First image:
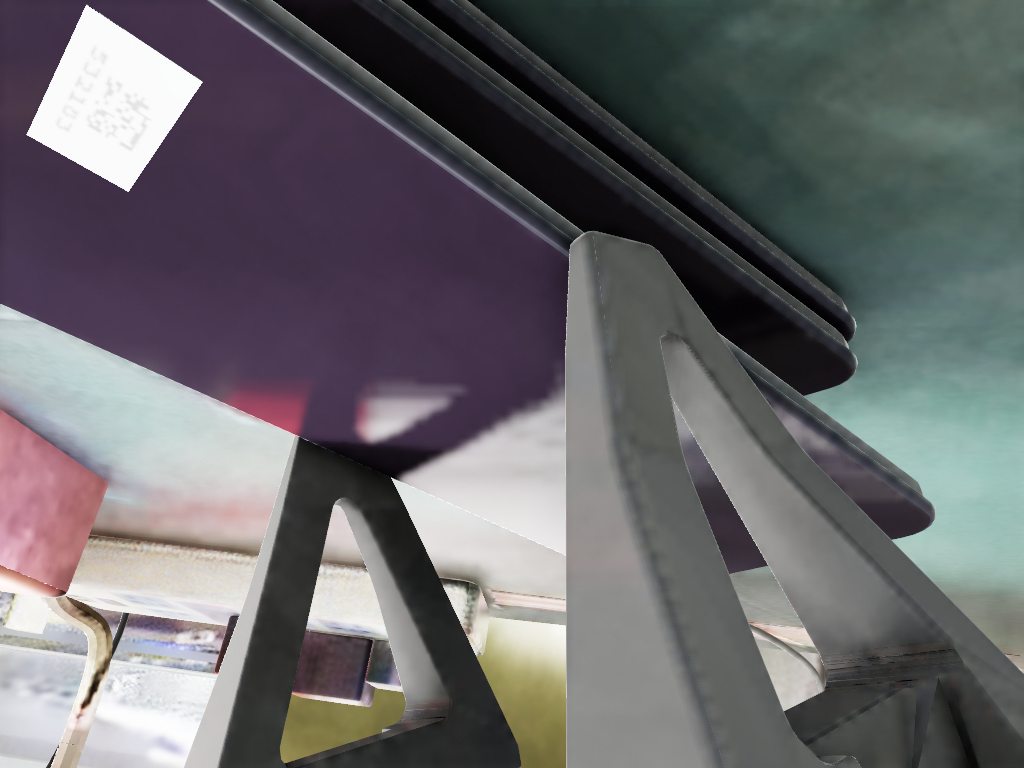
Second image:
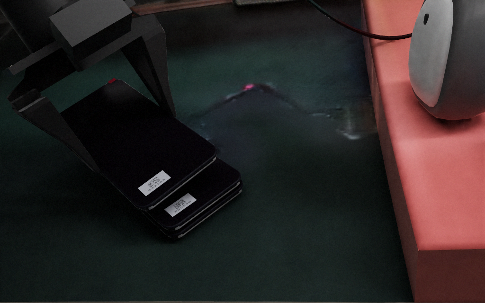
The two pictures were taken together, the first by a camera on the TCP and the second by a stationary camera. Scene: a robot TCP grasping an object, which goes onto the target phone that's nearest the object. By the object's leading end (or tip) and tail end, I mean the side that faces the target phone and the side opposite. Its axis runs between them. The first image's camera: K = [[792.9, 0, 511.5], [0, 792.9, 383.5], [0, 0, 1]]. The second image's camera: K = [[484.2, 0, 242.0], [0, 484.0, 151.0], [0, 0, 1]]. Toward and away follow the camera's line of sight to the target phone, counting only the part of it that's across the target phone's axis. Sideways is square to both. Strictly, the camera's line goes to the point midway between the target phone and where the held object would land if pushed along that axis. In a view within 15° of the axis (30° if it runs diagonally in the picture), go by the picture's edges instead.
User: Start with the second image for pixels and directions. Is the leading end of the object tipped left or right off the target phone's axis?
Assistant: Right

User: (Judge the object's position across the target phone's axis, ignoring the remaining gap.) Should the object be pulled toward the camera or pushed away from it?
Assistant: pulled

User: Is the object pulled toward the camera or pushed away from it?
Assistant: pushed

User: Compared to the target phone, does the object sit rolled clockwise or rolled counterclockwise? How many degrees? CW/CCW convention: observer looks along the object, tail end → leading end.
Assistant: Clockwise, 1 degree

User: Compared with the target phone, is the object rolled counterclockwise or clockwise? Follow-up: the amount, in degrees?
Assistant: Clockwise, 1 degree

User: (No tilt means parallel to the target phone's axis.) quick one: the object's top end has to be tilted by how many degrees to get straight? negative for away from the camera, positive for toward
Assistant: -4°

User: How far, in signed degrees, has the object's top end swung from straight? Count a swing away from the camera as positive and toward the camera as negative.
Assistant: -4°

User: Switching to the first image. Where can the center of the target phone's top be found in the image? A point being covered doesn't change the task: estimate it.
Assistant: [442, 261]

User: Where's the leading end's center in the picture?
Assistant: [496, 368]

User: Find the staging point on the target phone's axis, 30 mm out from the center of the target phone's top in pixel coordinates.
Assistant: [412, 406]

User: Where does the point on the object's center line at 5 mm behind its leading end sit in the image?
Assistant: [492, 392]

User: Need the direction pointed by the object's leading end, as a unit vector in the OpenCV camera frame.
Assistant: [0.12, -0.84, 0.53]

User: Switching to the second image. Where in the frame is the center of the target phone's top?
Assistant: [152, 158]

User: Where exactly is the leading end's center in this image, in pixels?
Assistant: [131, 140]

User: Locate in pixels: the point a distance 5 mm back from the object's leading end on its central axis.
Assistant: [128, 135]

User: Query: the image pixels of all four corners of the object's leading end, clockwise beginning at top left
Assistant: [56, 125], [120, 84], [220, 157], [146, 215]

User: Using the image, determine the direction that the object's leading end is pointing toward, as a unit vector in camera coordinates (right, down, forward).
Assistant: [0.21, 0.69, 0.69]

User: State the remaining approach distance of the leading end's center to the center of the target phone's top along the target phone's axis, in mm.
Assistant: 20.6 mm

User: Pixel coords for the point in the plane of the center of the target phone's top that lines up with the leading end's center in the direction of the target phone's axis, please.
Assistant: [138, 158]

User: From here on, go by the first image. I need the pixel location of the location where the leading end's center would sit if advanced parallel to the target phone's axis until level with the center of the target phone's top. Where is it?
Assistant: [512, 271]
